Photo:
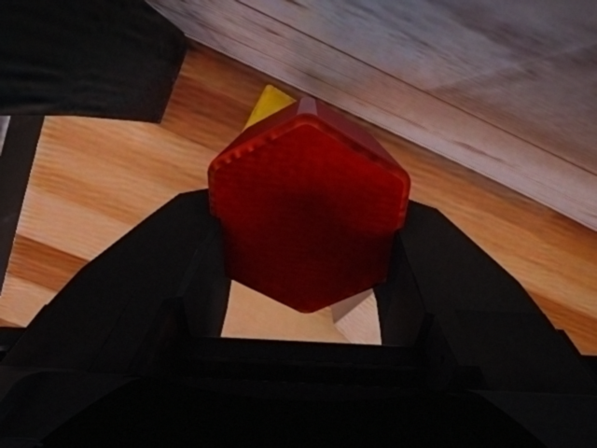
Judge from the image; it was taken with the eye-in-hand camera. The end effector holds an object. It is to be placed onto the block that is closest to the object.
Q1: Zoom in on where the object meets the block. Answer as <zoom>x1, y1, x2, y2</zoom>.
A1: <zoom>150, 0, 470, 320</zoom>
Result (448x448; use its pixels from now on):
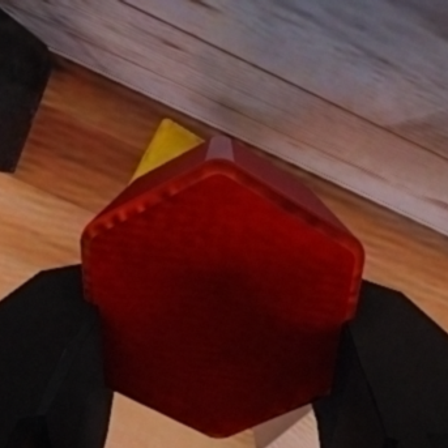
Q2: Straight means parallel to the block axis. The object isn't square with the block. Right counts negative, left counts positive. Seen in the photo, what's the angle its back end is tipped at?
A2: 1.9°
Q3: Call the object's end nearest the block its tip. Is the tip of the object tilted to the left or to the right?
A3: The tip is tilted to the right.
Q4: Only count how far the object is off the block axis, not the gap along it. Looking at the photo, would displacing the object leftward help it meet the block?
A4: Yes
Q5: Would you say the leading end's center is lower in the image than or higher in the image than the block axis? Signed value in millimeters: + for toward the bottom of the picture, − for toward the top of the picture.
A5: 5.6
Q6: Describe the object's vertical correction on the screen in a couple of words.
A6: Move it up
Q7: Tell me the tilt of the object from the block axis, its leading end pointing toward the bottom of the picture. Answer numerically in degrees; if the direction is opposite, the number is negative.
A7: -7.9
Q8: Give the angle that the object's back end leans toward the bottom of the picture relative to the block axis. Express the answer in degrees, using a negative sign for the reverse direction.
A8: 7.9
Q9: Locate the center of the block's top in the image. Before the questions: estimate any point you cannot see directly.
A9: (188, 210)
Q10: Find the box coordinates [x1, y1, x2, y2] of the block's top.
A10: [102, 117, 276, 296]
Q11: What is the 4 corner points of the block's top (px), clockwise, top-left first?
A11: (164, 117), (276, 185), (211, 296), (102, 236)
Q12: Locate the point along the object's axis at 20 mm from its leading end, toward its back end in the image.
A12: (219, 269)
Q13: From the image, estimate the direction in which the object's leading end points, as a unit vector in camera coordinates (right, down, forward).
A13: [0.03, -0.40, 0.92]
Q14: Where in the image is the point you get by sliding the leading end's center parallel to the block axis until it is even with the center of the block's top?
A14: (219, 236)
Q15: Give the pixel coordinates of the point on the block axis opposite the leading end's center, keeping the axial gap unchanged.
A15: (187, 213)
